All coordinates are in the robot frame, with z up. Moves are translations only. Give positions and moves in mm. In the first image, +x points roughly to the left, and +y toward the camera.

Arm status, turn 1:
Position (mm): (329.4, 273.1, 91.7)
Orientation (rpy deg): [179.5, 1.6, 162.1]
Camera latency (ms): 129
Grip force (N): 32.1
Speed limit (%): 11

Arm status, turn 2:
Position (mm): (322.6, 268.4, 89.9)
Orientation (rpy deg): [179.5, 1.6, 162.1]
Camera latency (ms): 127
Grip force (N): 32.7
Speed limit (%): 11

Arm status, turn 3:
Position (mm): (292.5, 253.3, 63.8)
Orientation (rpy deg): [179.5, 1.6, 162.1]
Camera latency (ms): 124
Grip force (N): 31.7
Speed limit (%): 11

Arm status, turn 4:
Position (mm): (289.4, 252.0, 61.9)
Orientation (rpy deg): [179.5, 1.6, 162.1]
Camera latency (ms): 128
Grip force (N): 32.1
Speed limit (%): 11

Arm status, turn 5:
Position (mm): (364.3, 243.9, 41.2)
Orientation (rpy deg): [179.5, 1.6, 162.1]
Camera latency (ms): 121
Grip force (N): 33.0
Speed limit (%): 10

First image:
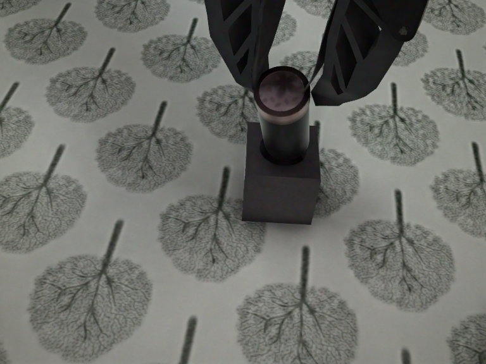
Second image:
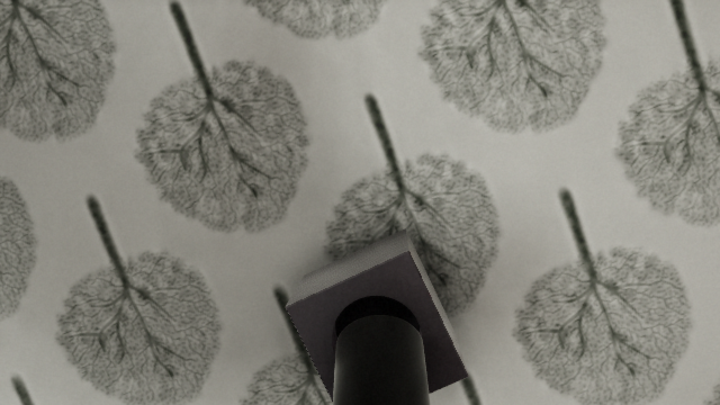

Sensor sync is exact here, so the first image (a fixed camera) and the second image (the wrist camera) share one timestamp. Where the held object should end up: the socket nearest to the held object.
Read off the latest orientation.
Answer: [179.5, 1.6, 162.1]
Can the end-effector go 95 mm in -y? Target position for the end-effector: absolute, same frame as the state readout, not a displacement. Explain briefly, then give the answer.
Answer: Now at (364.3, 243.9, 41.2)
Move by (0.0, -95.0, 0.0)
x: 364.3 + 0.0 = 364.3
y: 243.9 - 95.0 = 148.9
z: 41.2 + 0.0 = 41.2
Answer: (364.3, 148.9, 41.2)
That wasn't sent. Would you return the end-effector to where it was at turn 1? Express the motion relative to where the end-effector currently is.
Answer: (-34.9, 29.2, 50.5)
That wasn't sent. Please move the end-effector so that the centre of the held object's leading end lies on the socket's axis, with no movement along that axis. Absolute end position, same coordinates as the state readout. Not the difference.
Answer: (365.1, 243.8, 41.2)
